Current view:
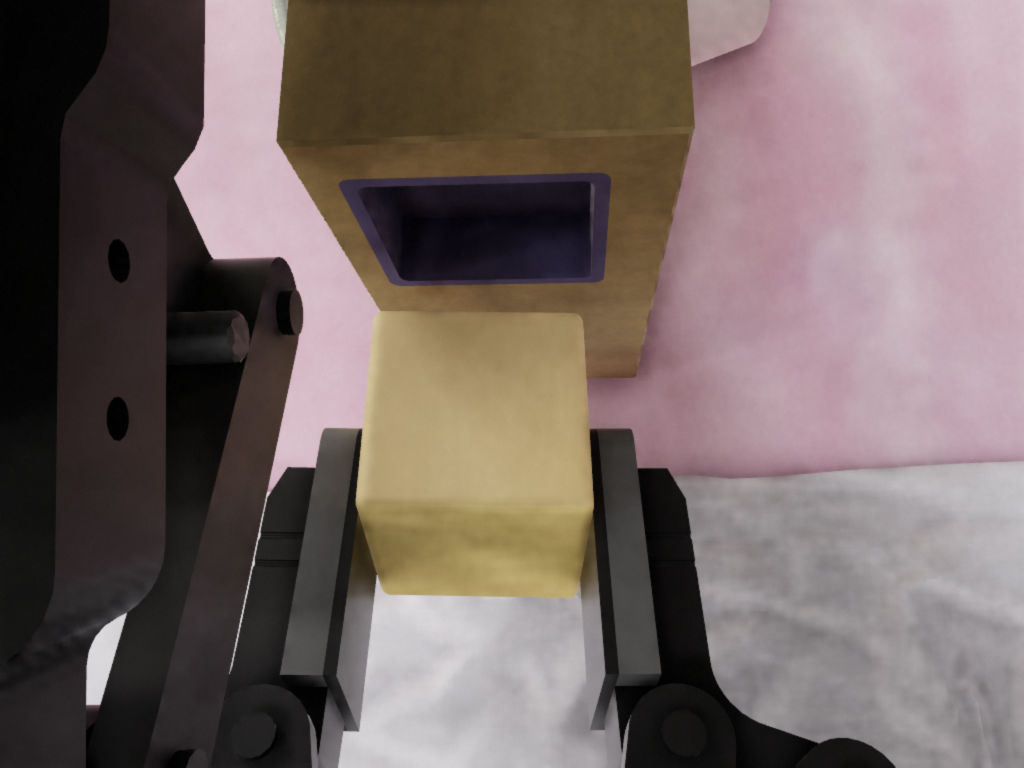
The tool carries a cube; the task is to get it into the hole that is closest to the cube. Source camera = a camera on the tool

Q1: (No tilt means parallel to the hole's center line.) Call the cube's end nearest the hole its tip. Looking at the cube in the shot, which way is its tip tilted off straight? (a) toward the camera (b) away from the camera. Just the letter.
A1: b
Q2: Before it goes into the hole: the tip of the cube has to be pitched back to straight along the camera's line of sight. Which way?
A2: Toward the lens
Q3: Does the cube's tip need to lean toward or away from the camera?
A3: It needs to lean toward the camera.
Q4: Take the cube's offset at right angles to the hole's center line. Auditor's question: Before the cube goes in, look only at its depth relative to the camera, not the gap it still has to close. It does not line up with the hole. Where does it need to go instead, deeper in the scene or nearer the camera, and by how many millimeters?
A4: Nearer the camera, 15.5 mm
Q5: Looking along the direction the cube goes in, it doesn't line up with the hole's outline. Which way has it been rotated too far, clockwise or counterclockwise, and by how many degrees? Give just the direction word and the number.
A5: clockwise 5
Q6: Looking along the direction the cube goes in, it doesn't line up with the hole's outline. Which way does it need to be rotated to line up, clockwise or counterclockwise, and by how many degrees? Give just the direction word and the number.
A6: counterclockwise 5
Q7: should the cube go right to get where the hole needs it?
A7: yes
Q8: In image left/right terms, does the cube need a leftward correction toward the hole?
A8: No
